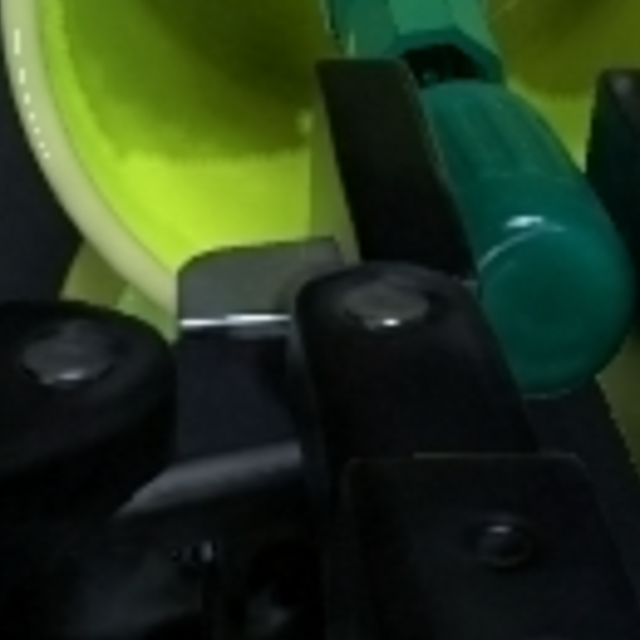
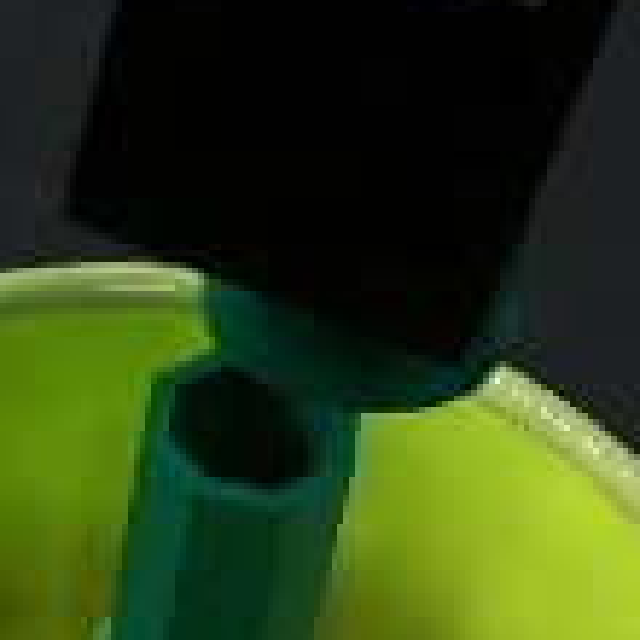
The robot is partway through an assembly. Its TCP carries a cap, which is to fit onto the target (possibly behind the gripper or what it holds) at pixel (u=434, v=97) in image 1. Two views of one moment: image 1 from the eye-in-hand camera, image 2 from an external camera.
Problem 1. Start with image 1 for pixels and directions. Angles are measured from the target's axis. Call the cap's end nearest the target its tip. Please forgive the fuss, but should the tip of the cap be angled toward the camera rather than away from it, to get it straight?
Yes

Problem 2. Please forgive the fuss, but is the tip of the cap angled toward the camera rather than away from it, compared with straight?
No

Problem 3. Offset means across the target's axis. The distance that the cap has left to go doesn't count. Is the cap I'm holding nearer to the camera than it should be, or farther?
It's farther than it should be.

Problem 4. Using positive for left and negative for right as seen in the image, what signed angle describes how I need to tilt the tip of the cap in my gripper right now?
-4°

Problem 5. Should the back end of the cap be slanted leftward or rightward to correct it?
It should be slanted leftward.

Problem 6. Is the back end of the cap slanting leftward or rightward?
It slants rightward.
